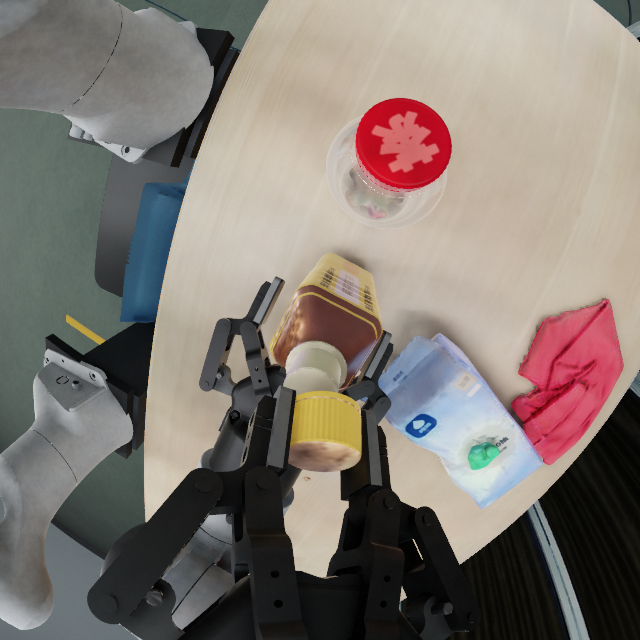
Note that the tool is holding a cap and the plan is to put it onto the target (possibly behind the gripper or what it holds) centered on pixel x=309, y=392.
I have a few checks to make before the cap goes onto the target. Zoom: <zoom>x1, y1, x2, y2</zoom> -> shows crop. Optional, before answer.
<zoom>240, 320, 410, 490</zoom>
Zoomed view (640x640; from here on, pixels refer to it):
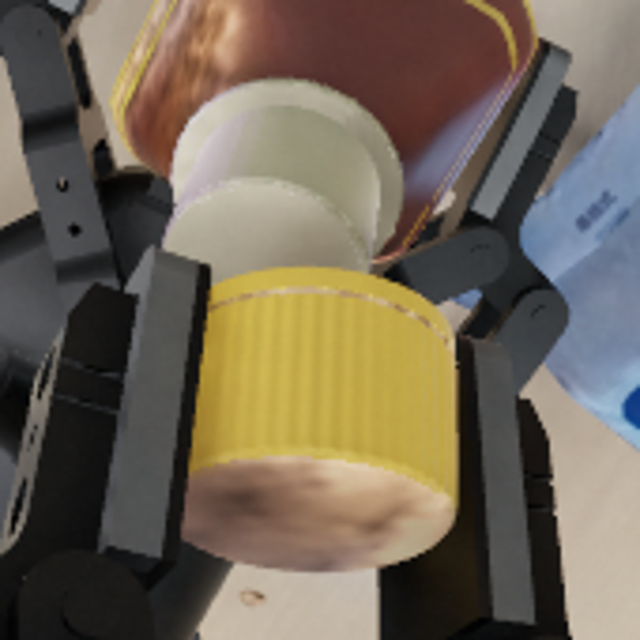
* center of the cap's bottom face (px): (314, 346)
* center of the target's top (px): (263, 272)
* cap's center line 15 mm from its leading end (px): (307, 462)
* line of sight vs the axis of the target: 34°
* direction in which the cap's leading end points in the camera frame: [0.05, -0.66, 0.75]
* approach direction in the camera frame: [0.12, -0.34, 0.93]
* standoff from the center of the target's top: 10 mm
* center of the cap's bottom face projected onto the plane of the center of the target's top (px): (323, 297)
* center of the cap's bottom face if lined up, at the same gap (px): (249, 319)

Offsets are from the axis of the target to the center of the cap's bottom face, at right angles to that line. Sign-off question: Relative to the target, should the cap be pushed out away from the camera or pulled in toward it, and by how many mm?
In toward the camera, 2 mm

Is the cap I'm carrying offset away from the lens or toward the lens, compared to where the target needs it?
It's offset away from the lens.

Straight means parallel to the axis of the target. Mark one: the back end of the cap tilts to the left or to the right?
right

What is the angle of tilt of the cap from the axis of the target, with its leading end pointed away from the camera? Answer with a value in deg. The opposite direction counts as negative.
-21

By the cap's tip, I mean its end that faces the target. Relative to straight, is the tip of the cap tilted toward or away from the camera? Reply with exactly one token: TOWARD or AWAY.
TOWARD

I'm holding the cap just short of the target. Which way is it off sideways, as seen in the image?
Right.

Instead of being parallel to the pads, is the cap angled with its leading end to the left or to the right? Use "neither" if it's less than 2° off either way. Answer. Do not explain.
neither
